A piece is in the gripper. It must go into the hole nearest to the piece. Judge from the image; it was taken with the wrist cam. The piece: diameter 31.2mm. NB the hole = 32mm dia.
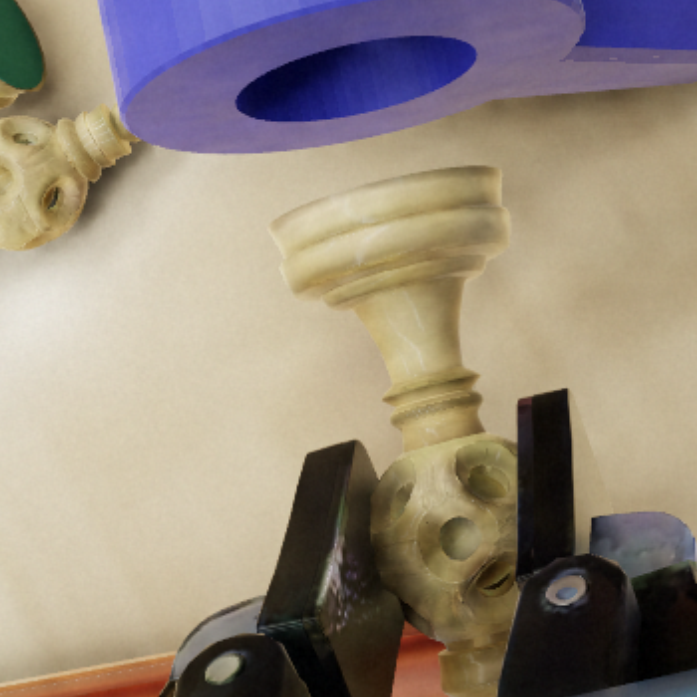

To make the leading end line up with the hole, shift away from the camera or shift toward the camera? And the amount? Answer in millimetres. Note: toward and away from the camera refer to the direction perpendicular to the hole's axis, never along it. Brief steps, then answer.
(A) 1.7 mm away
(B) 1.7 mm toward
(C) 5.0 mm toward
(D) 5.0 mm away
Leading end at (385, 202), hole at (357, 81)
Gap along the axis ≈ 16.2 mm
Pushed straight in, it lands at (359, 84)
Its miss has a component of 3.7 px away from the camera
Scale that way ≈ 2.17 px/mm
Offset = 3.7 / 2.17 = 1.7 mm
Answer: B
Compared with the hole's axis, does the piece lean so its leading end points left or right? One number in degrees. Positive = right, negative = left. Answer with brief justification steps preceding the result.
Leading end at (385, 202)
50 mm back along its center line: (479, 583)
If it were straight, that would be at (470, 586)
The difference has a component of 9.2 px right
At about 8.0 px/mm, that's 9.2 / 8.0 = 1.2 mm
Its back end leans asin(1.2 / 50) = 1° that way, so its leading end points left
Answer: -1
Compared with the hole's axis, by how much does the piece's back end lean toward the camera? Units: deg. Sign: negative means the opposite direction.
-2
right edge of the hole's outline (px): (477, 55)
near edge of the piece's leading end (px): (380, 180)
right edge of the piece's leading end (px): (502, 174)
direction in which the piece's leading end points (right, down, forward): [-0.24, -0.96, 0.13]
